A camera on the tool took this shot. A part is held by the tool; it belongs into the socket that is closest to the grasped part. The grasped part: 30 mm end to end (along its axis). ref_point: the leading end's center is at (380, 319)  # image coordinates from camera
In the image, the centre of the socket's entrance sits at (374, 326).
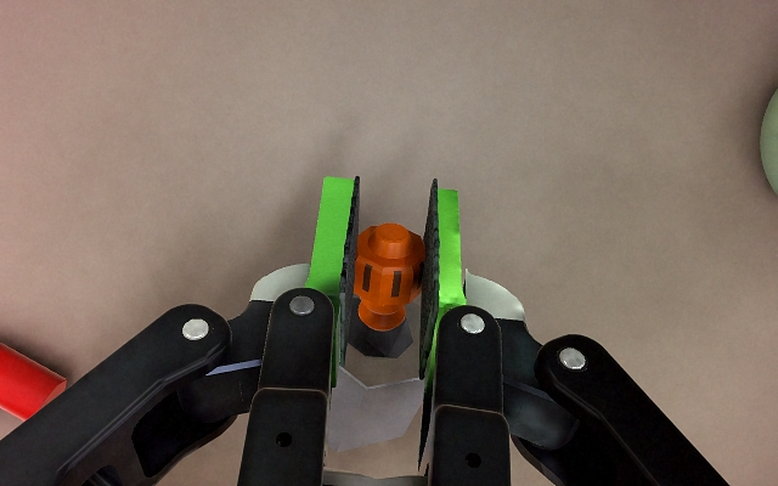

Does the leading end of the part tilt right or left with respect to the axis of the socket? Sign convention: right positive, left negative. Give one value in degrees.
+12
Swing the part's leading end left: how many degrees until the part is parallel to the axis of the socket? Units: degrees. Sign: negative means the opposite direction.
+12
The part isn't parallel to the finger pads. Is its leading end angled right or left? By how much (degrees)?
1° left
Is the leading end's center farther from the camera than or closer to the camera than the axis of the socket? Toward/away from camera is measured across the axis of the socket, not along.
Closer
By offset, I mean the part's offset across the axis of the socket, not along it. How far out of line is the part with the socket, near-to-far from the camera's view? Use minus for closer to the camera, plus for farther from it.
-3.1 mm
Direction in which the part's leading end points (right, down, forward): [-0.10, 0.80, 0.59]
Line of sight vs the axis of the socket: 47°
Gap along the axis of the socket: 6.6 mm
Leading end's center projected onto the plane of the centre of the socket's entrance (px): (373, 334)
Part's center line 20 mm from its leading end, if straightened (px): (404, 266)
